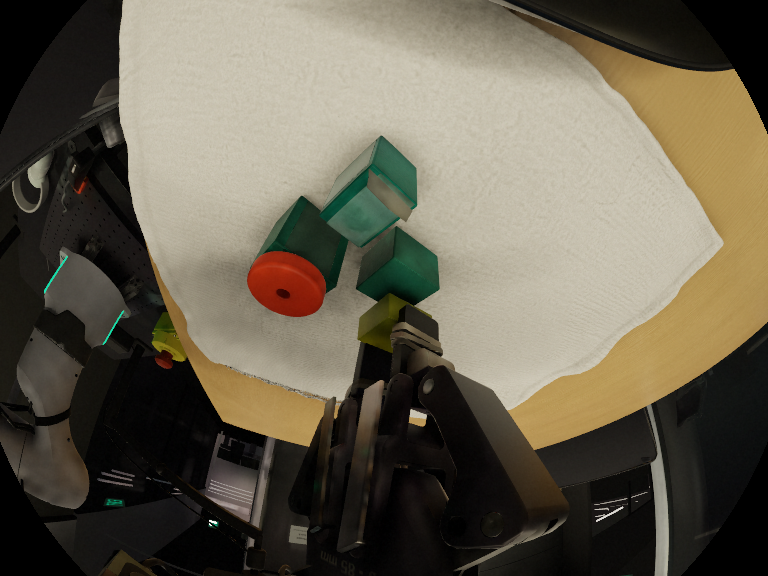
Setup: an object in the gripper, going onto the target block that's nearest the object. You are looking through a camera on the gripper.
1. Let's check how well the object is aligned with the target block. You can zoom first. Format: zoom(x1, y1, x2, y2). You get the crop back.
zoom(320, 250, 470, 400)
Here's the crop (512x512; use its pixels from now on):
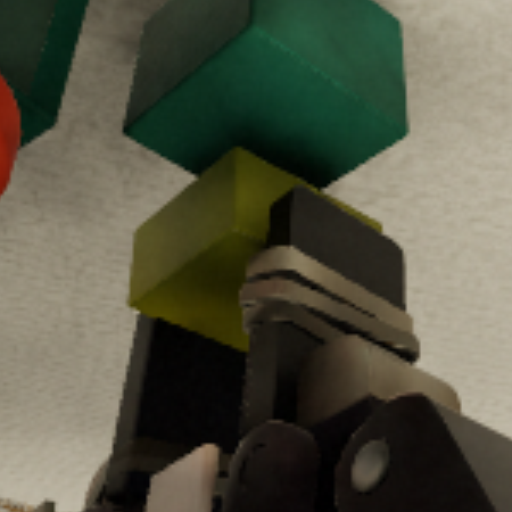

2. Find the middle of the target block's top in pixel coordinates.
(263, 135)

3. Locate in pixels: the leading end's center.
(257, 225)

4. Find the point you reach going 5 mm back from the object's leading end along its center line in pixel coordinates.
(257, 251)

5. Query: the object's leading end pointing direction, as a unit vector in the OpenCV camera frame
[0.03, -0.74, 0.68]

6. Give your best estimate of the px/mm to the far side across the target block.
4.4

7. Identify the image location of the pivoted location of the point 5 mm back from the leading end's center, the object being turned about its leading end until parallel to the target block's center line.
(256, 251)

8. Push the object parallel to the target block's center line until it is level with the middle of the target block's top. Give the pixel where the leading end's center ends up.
(260, 196)

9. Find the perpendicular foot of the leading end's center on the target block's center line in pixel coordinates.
(261, 166)

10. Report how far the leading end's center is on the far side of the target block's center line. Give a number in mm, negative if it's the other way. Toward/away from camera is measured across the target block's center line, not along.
15

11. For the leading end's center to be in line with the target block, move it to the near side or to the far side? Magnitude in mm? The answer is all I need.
Near side, 15 mm

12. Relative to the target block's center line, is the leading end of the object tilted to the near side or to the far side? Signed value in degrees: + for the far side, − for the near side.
1
